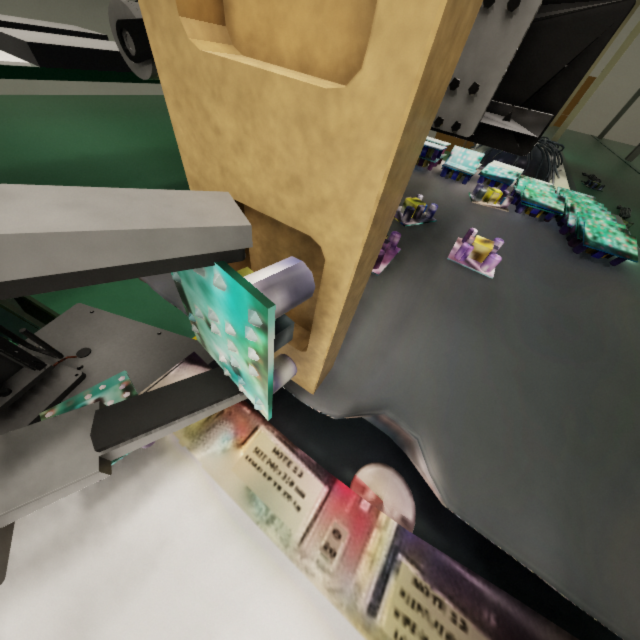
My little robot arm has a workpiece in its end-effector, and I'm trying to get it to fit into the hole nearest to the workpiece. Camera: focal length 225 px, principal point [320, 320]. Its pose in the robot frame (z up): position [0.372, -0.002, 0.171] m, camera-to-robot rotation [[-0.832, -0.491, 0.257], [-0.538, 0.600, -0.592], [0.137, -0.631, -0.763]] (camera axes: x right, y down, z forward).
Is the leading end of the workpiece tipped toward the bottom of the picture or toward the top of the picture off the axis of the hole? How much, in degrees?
9° down
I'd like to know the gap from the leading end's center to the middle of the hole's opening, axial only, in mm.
7.6
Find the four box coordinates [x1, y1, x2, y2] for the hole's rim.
[211, 187, 328, 355]
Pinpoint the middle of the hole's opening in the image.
[268, 287]
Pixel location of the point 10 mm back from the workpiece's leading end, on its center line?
[238, 319]
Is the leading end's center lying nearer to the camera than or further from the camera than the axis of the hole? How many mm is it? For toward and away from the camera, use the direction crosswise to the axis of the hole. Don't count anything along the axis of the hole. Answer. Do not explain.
5.3 mm nearer
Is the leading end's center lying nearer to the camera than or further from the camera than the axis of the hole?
Nearer
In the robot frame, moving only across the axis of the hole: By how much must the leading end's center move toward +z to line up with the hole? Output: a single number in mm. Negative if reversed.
-2.2
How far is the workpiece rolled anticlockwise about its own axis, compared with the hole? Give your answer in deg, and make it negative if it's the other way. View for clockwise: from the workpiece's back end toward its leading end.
0
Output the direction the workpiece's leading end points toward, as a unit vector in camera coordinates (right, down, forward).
[0.66, -0.48, 0.58]
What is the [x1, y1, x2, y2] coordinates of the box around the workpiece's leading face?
[223, 201, 321, 377]
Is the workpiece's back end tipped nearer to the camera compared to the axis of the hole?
No
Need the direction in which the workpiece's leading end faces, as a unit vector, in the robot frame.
[-0.17, -0.98, -0.05]
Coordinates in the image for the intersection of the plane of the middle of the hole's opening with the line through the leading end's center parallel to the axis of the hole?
[282, 291]
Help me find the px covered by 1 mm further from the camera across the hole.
1.6
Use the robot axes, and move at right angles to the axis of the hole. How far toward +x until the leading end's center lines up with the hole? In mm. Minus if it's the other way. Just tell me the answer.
6.2
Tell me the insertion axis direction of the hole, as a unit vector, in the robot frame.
[0.00, -1.00, 0.00]
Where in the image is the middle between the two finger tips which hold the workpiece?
[246, 325]
